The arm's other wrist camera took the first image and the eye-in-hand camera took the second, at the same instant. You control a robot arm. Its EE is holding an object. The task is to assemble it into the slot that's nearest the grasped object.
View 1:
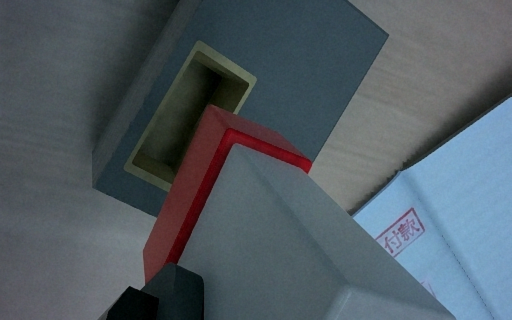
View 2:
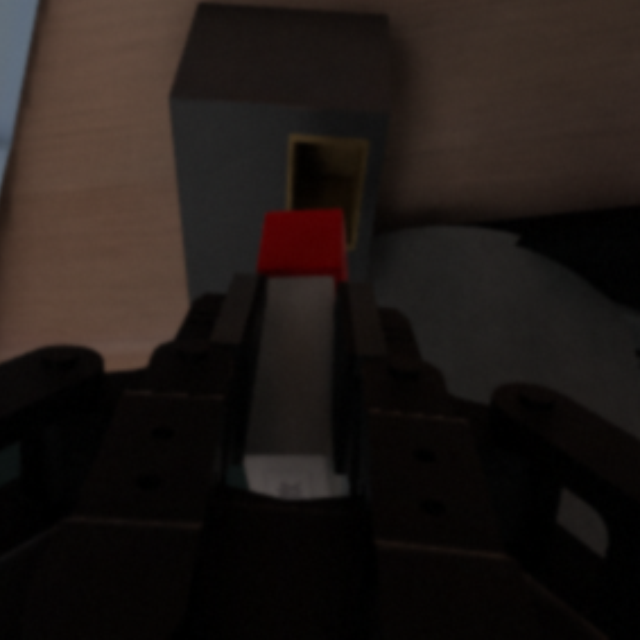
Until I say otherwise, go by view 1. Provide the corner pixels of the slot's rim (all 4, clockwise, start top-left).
[197, 49], [250, 83], [186, 191], [130, 163]
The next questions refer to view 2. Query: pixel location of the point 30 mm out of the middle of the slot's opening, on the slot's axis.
[319, 273]
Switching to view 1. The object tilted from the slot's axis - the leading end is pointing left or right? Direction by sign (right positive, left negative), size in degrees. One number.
+3.7
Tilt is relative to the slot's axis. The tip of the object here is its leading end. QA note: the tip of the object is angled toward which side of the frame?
Right
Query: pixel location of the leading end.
[210, 192]
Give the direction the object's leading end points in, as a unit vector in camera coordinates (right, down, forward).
[-0.26, -0.32, 0.91]
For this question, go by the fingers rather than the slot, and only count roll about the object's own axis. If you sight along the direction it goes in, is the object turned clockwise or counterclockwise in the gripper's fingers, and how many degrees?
Counterclockwise, 9.0 degrees
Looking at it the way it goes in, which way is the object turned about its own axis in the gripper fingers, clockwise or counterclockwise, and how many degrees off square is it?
9.0° counterclockwise
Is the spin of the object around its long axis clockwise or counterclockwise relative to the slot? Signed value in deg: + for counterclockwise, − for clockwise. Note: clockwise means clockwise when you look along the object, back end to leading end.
+8.2
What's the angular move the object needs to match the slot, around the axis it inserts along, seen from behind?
8.2 degrees clockwise
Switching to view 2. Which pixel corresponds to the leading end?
[310, 269]
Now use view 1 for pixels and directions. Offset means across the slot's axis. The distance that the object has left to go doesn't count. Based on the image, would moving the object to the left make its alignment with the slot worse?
Yes
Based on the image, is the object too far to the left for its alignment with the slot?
Yes
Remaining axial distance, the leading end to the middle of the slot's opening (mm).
38.4 mm
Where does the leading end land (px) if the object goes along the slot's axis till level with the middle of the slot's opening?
[180, 156]
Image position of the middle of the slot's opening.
[191, 122]
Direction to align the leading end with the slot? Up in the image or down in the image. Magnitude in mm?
up, 10.0 mm
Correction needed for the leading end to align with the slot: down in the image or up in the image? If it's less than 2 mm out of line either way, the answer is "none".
up
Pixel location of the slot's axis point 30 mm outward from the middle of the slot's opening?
[216, 141]
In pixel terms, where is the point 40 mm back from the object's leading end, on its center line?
[256, 294]
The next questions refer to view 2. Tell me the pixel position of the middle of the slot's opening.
[324, 196]
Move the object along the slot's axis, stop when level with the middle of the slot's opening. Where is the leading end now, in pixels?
[318, 168]
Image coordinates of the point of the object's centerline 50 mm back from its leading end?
[298, 438]
